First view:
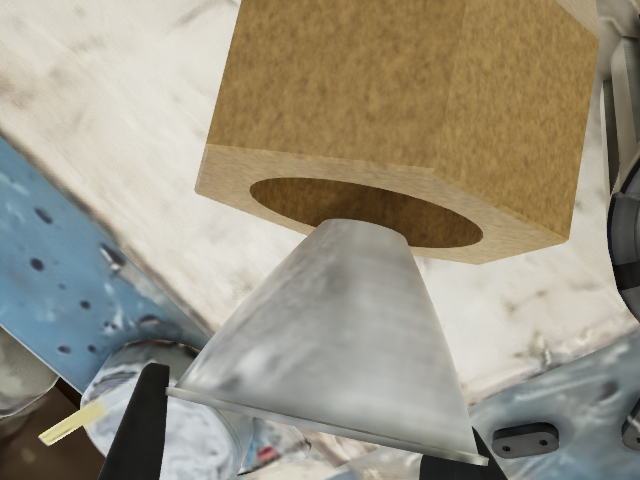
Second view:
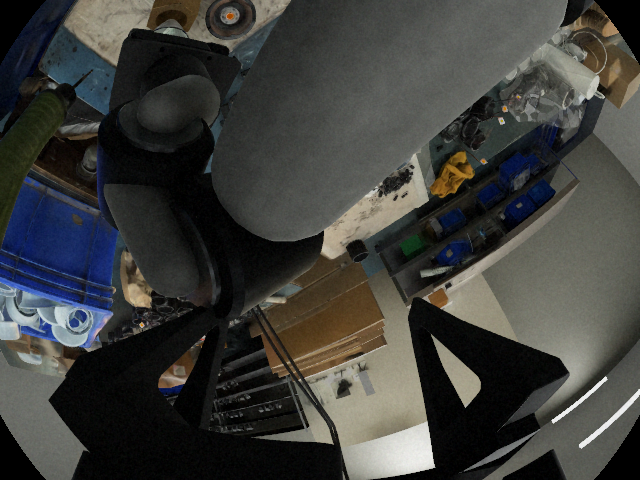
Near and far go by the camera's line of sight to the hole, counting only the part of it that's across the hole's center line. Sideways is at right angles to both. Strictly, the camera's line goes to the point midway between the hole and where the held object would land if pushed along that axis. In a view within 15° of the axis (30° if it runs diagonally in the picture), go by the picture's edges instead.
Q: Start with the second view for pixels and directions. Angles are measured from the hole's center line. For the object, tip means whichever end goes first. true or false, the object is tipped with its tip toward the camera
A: false
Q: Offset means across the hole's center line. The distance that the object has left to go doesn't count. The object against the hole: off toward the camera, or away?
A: away
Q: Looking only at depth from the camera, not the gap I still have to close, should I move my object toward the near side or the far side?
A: Toward the near side.
